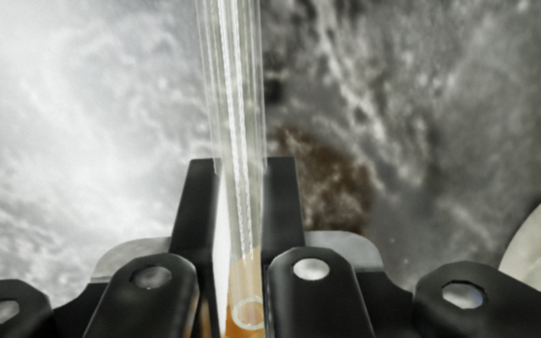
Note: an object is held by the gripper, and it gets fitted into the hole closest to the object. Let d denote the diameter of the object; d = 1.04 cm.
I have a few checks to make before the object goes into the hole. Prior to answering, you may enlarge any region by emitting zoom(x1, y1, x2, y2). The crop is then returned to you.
zoom(170, 178, 330, 338)
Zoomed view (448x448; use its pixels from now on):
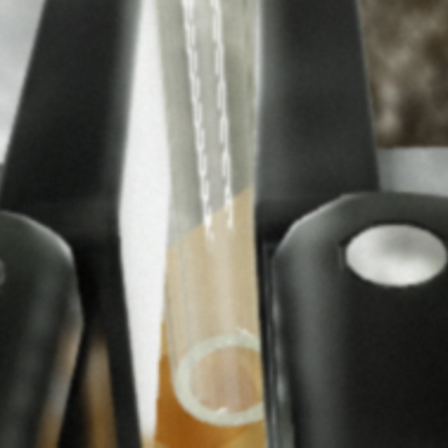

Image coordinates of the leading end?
[232, 380]

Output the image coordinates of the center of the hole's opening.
[194, 398]

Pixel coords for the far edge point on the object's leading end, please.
[233, 334]

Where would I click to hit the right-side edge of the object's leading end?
[291, 378]

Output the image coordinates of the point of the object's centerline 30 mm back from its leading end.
[211, 118]

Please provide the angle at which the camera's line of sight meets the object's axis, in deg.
40°

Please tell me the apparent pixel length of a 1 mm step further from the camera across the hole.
9.1

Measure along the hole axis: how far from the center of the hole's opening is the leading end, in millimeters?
2.2 mm

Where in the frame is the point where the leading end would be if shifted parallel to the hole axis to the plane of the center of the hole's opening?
[231, 396]

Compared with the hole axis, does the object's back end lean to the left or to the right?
left

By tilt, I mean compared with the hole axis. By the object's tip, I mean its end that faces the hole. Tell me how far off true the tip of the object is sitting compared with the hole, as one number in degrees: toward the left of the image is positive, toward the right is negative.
-5°

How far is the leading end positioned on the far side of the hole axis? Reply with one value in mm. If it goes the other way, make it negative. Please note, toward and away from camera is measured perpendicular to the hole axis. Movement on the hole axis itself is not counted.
0.2

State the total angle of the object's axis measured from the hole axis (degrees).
5°
